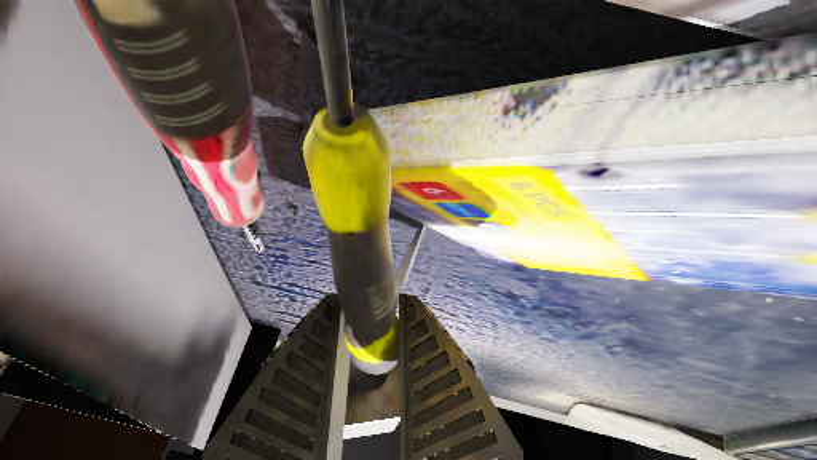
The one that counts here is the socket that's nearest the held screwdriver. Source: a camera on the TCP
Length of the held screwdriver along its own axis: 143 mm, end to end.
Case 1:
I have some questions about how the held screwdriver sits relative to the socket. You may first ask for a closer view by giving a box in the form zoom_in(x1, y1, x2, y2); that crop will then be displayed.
zoom_in(330, 280, 490, 440)
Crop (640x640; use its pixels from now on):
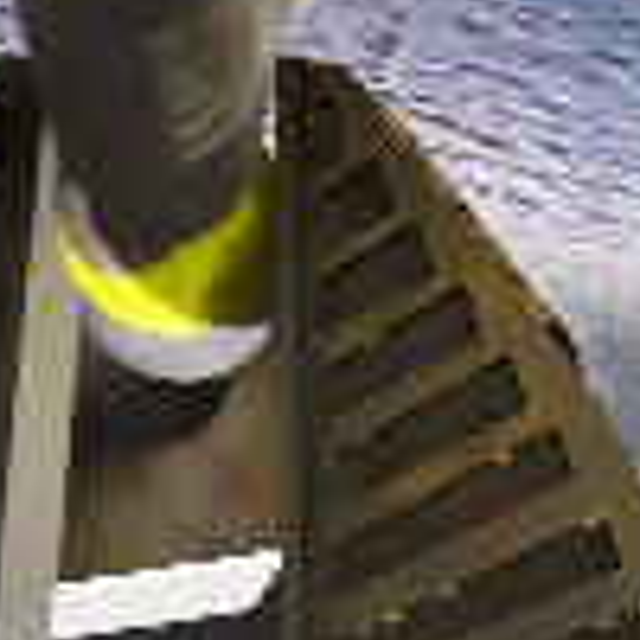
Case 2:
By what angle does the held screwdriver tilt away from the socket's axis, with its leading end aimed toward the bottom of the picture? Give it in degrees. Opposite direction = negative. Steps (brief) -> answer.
Leading end at (179, 287)
30 mm back along its center line: (160, 138)
If it were straight, that would be at (205, 151)
The difference has a component of 12.0 px toward the top of the picture
At about 16.02 px/mm, that's 12.0 / 16.02 = 0.7 mm
Its rear end leans asin(0.7 / 30) = 1° that way, so its leading end points toward the bottom of the picture
Answer: +1
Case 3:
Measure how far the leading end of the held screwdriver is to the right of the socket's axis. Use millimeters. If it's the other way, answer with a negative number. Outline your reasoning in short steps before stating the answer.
Leading end at (179, 287), socket at (125, 340)
Gap along the axis ≈ 6.2 mm
Pushed straight in, it lands at (175, 309)
Its miss has a component of 48.3 px right
Scale that way ≈ 13.23 px/mm
Offset = 48.3 / 13.23 = 3.7 mm
Answer: +3.7
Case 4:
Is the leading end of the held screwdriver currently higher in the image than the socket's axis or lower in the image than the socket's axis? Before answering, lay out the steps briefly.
Leading end at (179, 287), socket at (125, 340)
Gap along the axis ≈ 6.2 mm
Pushed straight in, it lands at (175, 309)
Its miss has a component of 31.9 px toward the top of the picture
Scale that way ≈ 13.27 px/mm
Offset = 31.9 / 13.27 = 2.4 mm
Answer: higher
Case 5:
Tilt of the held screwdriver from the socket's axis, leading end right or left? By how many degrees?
right, 5°
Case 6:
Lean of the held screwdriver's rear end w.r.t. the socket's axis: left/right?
left
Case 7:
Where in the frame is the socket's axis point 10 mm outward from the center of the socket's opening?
(129, 305)
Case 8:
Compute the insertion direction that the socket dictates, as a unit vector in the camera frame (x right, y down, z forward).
[-0.11, 0.49, 0.86]
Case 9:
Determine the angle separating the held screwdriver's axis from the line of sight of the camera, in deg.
17°
